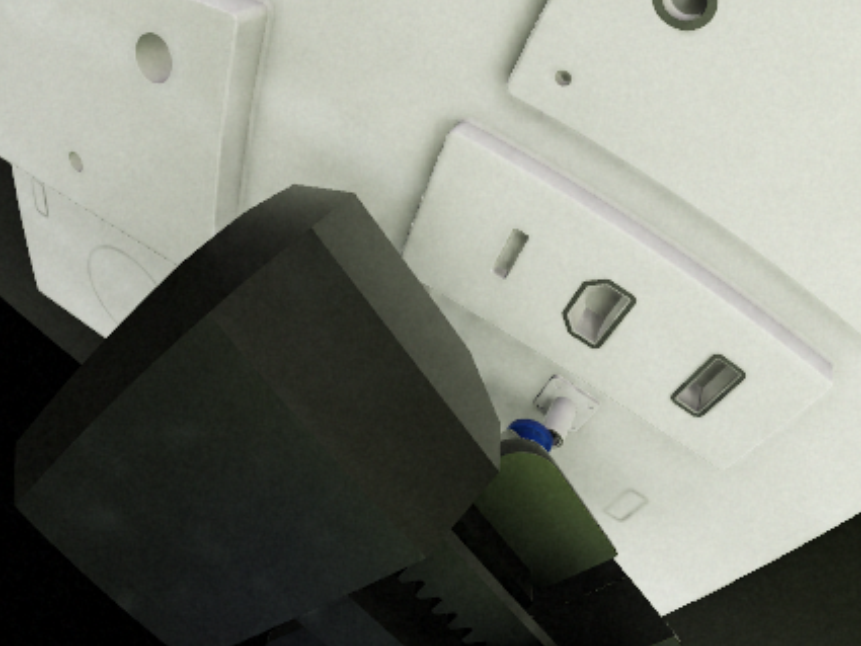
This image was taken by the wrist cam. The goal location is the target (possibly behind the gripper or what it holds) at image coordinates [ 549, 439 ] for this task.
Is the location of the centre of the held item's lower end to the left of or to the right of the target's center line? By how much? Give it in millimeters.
5.6 mm left

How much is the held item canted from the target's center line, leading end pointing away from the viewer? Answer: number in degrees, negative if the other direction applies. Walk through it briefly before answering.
If it were straight, the held item would be seen about 51° from end-on
It's seen about 47° from end-on
Its back end leans 51 - 47 = 4° toward the viewer, so its leading end points away from the viewer
Answer: 4

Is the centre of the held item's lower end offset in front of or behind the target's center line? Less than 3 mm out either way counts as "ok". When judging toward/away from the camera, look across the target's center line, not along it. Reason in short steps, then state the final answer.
Leading end at [530, 436], target at [549, 439]
Gap along the axis ≈ 5.7 mm
Pushed straight on, it lands at [536, 422]
Its miss has a component of 9.5 px toward the viewer
Scale that way ≈ 2.11 px/mm
Offset = 9.5 / 2.11 = 4.5 mm
Answer: in front
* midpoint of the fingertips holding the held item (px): [518, 461]
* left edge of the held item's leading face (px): [508, 426]
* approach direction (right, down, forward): [0.36, -0.71, 0.60]
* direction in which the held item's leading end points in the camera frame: [0.32, -0.68, 0.66]
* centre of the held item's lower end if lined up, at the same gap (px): [543, 452]
